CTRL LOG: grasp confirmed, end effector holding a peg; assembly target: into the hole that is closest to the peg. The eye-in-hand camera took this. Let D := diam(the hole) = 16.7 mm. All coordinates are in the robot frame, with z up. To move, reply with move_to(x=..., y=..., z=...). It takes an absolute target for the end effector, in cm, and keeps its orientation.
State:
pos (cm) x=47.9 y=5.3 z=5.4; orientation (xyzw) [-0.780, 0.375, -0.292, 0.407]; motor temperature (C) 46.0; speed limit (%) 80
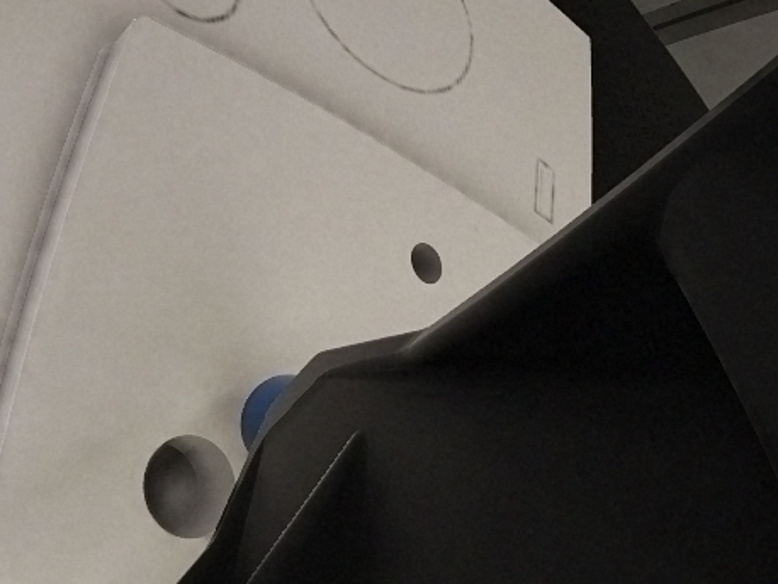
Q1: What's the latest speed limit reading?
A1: 80%
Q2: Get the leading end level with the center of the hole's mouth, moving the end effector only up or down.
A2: move_to(x=47.9, y=5.3, z=4.3)
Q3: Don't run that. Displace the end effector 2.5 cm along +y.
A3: move_to(x=47.9, y=7.8, z=5.4)
